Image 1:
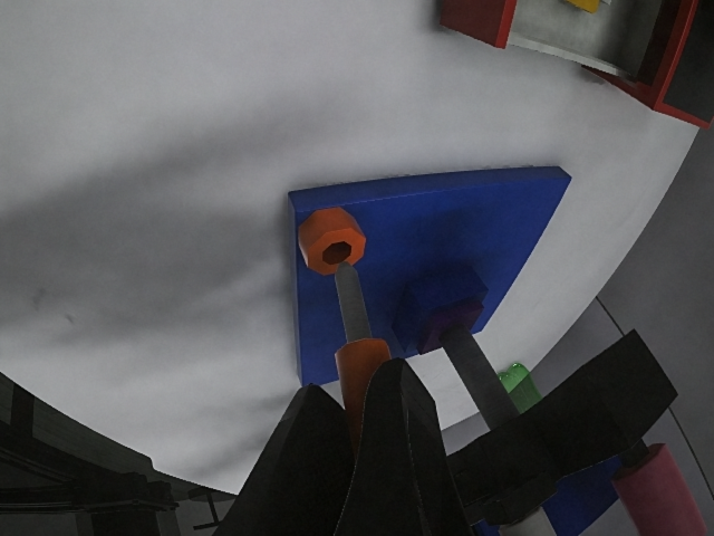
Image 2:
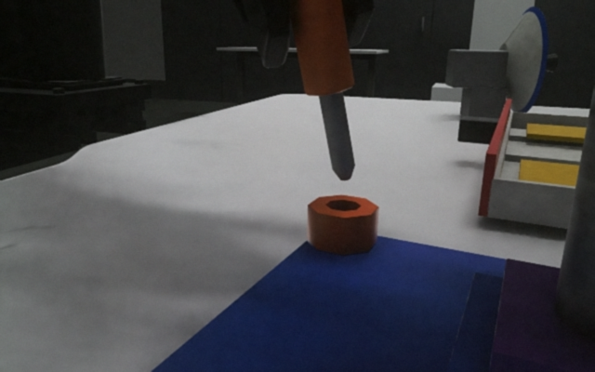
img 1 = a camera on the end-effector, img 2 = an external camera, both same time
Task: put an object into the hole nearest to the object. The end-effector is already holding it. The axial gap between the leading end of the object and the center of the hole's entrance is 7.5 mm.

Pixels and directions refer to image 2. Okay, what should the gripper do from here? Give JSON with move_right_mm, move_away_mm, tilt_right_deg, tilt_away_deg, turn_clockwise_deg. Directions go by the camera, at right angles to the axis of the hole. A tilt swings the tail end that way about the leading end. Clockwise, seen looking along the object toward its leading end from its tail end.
{"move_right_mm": -0.4, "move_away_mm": -2.9, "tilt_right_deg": 12, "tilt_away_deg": 6, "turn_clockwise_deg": 0}
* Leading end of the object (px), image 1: (343, 263)
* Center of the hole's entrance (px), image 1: (337, 253)
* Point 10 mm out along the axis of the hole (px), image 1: (347, 275)
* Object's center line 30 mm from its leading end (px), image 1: (363, 355)
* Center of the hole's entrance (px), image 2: (343, 205)
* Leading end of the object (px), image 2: (345, 179)
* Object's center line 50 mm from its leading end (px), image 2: (315, 8)
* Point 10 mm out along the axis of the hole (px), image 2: (344, 173)
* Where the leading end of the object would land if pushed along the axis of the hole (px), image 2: (344, 202)
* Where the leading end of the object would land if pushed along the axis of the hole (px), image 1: (335, 247)
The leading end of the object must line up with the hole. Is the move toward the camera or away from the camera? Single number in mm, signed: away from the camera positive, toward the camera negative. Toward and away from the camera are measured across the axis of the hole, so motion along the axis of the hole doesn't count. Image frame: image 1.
+3
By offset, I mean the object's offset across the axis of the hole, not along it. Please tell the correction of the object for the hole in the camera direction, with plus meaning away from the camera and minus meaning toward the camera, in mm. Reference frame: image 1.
+3 mm
